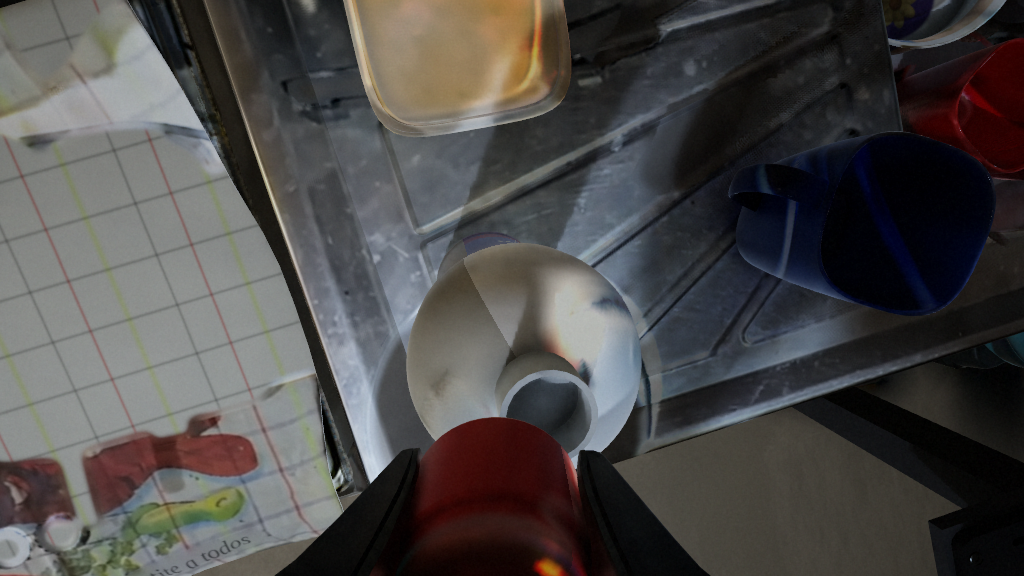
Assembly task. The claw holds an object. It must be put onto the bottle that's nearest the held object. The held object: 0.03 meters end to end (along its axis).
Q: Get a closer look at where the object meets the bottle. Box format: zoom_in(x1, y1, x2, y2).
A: zoom_in(310, 246, 640, 576)
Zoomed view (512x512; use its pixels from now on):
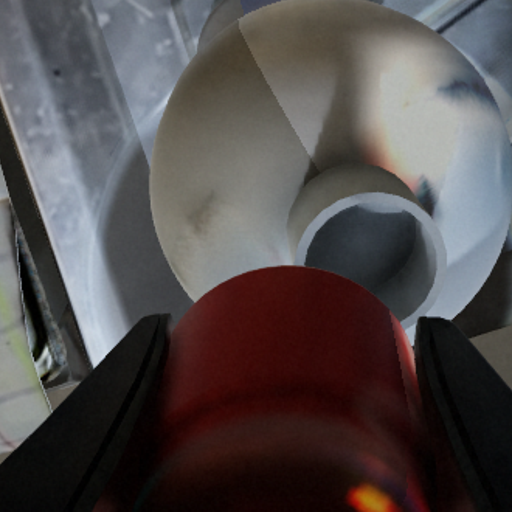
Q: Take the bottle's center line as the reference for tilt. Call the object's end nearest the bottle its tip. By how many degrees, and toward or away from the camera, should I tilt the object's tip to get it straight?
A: 3 degrees, away from the camera.
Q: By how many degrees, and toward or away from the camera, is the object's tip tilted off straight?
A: 3 degrees, toward the camera.
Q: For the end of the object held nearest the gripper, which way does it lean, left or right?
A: left
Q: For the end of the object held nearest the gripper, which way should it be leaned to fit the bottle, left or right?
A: right
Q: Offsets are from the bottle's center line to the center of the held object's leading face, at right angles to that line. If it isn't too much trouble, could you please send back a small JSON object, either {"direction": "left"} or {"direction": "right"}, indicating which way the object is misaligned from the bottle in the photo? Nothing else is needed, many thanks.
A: {"direction": "left"}
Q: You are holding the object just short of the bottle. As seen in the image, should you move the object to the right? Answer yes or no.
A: Yes
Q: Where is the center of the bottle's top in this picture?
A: (371, 267)
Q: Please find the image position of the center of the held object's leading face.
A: (289, 375)
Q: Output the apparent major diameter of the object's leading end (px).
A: 251 px
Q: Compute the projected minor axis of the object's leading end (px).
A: 222 px
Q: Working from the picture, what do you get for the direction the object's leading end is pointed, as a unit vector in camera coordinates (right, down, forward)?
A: [-0.01, -0.22, 0.97]
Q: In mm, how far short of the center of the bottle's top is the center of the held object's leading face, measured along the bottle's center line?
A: 27 mm
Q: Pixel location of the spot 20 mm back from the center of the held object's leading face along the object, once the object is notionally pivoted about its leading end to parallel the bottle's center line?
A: (305, 489)
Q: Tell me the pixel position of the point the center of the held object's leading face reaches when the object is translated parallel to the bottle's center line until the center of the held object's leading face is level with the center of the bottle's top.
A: (275, 279)
